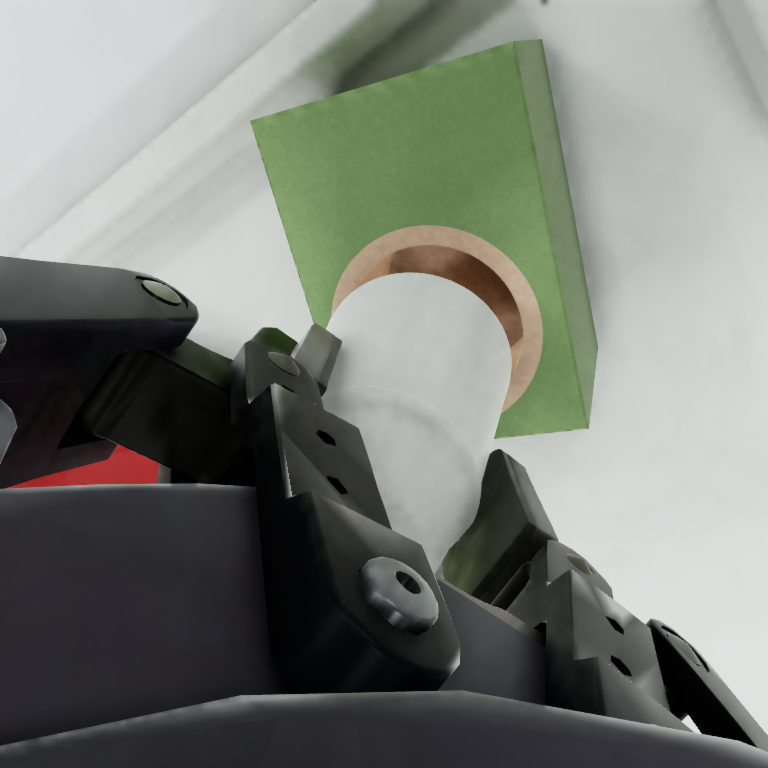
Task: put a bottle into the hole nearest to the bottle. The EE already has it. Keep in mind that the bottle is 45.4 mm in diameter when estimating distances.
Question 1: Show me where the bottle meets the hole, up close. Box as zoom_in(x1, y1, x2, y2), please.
zoom_in(290, 170, 650, 530)
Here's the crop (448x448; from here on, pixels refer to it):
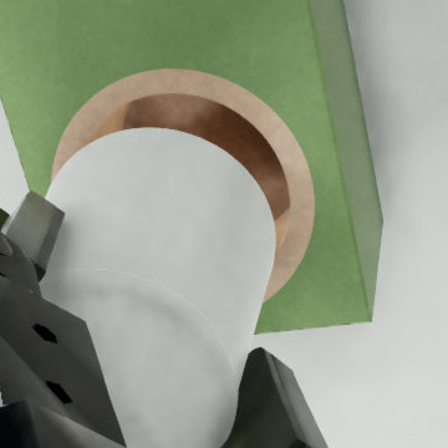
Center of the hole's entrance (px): (177, 203)
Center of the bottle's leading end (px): (157, 236)
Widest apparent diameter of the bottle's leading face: 235 px
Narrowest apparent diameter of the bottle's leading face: 204 px
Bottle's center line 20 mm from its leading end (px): (138, 290)
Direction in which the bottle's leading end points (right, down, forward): [0.20, -0.49, 0.85]
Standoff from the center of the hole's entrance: 17.5 mm
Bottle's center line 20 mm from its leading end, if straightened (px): (128, 280)
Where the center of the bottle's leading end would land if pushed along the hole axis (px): (178, 205)
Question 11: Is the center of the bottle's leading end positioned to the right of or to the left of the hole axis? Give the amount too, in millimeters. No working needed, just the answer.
0.1 mm right
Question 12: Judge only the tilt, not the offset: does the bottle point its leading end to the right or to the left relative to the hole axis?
Left
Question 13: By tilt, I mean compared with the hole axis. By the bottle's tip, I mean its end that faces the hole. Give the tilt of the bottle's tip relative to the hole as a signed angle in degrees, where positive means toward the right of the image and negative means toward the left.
-5°
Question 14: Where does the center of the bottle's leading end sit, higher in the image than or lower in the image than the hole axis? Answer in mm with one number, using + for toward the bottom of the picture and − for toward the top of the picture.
0.5
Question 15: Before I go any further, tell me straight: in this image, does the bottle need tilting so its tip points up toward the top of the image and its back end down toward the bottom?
No
